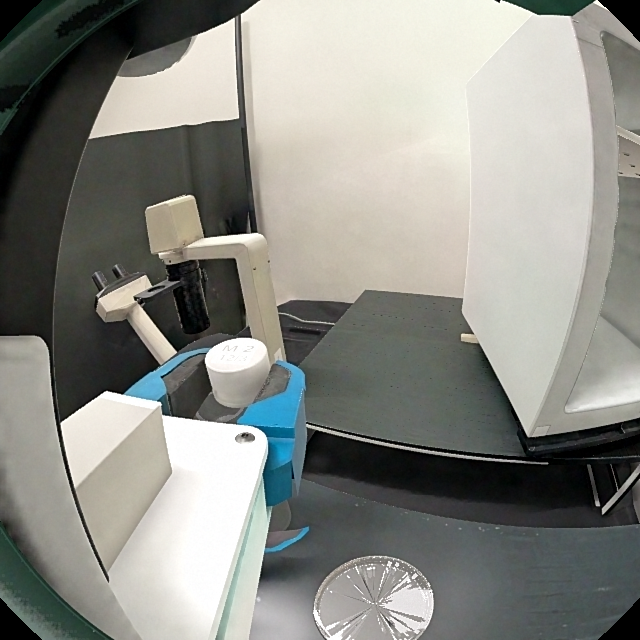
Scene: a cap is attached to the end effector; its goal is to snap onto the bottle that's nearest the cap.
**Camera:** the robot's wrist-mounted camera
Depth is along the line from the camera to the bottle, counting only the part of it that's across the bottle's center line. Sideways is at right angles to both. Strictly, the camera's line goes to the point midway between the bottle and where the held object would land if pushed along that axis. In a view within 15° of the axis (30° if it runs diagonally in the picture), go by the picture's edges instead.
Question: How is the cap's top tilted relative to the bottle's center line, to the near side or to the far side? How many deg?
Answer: 1° to the near side
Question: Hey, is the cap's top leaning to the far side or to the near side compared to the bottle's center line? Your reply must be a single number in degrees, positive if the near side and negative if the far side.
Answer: 1
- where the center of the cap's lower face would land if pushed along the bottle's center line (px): [244, 392]
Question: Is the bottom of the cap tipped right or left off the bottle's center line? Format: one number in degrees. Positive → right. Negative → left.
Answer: -1
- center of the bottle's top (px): [220, 405]
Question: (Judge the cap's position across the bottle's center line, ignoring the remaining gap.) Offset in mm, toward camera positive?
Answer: -5.8 mm
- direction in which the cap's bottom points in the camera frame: [0.05, 0.90, 0.43]
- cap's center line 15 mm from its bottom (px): [239, 368]
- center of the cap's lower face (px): [243, 387]
